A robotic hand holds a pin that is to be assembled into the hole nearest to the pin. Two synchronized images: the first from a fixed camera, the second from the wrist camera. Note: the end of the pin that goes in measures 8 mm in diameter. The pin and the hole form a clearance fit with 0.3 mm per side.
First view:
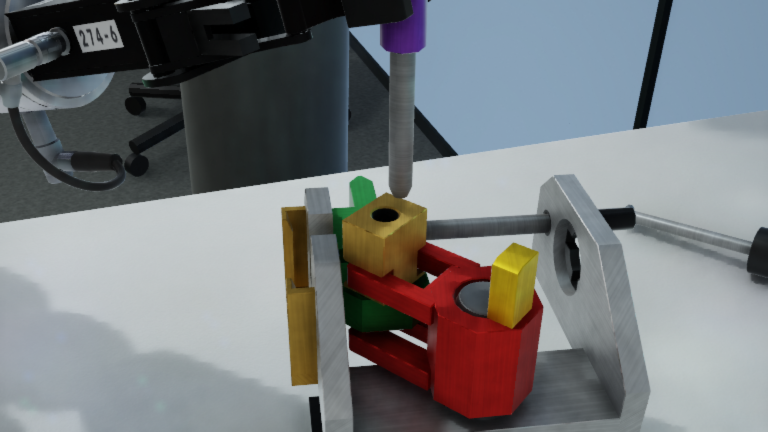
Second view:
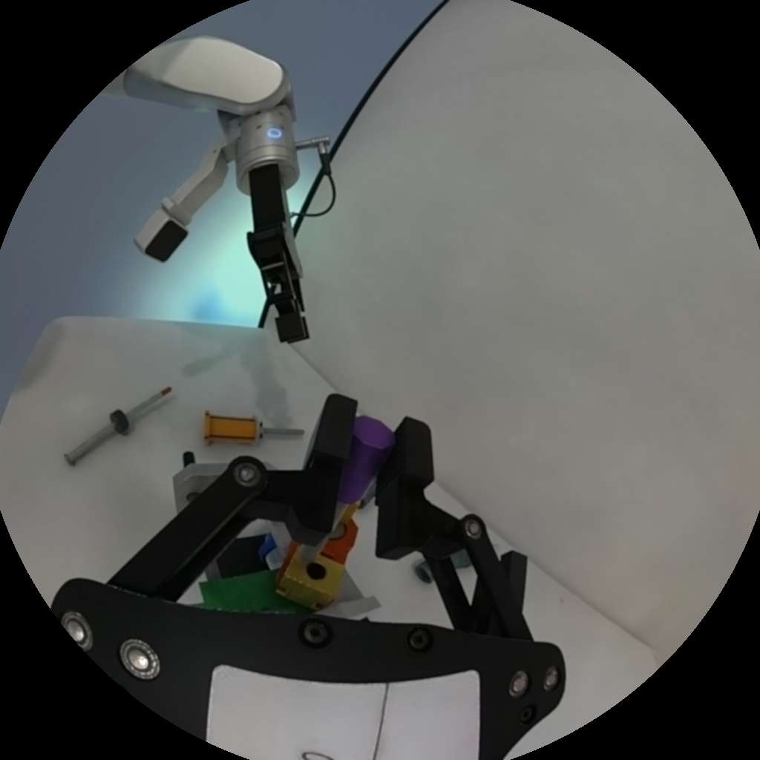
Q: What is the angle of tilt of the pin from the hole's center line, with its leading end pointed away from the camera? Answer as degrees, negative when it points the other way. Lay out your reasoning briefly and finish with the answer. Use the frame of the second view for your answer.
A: If it were straight, the pin would be seen about 30° from end-on
It's seen about 29° from end-on
Its upper end leans 30 - 29 = 1° toward the camera, so its leading end points away from the camera
Answer: 1

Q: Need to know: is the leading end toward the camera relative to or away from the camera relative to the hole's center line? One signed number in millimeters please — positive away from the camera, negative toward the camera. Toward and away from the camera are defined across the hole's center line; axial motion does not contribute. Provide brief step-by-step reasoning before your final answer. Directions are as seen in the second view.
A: The second view: leading end at [305, 558], hole at [316, 570]
The first view: leading end at [400, 195], hole at [385, 214]
Let g be the gap along the axis, d the offset away from the second view's camera, and s the offset to the right in the second view
s ≈ -6.8 mm
In the second view it looks 2.2 mm out along the axis: 0.48 g + 0.87 d + 0.05 s = 2.2
In the first view it looks 6.5 mm out along the axis: 0.85 g - 0.37 d - 0.38 s = 6.5
Solving: g = 4.7 mm, d = 0.3 mm
Answer: 0.3

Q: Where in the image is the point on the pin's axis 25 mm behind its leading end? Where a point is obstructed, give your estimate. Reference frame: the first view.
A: [401, 127]

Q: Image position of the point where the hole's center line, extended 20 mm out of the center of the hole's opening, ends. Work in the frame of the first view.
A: [386, 161]

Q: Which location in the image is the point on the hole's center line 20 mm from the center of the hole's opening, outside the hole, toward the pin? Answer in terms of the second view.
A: [329, 551]

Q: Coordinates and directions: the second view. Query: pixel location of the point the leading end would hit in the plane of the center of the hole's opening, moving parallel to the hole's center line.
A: [303, 562]

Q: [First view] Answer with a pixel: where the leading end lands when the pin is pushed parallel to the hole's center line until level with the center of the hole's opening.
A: [399, 207]

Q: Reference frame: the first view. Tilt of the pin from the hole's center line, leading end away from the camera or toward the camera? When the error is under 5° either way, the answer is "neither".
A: neither

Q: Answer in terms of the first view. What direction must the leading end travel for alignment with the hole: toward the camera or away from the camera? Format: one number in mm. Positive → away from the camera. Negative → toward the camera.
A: -4.7

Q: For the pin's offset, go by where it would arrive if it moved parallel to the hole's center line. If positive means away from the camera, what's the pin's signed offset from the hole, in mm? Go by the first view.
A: +4.7 mm
